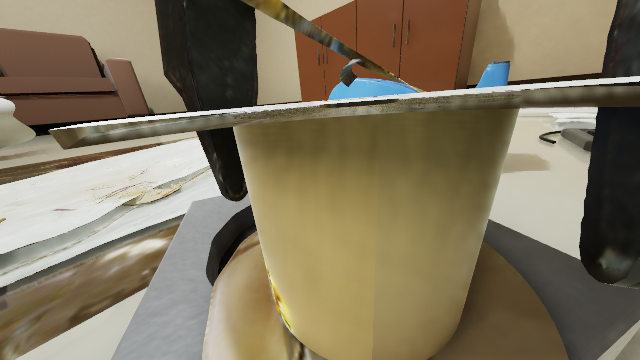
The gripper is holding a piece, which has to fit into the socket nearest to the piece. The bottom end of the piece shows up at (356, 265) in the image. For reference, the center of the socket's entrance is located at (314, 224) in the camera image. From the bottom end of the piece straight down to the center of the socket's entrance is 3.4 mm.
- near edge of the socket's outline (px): (308, 330)
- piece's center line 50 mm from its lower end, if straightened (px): (352, 56)
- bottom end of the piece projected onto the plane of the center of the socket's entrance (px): (356, 274)

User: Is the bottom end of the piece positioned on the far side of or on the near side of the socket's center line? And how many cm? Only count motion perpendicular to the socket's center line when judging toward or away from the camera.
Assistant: near side, 2.61 cm
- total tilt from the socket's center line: 0°
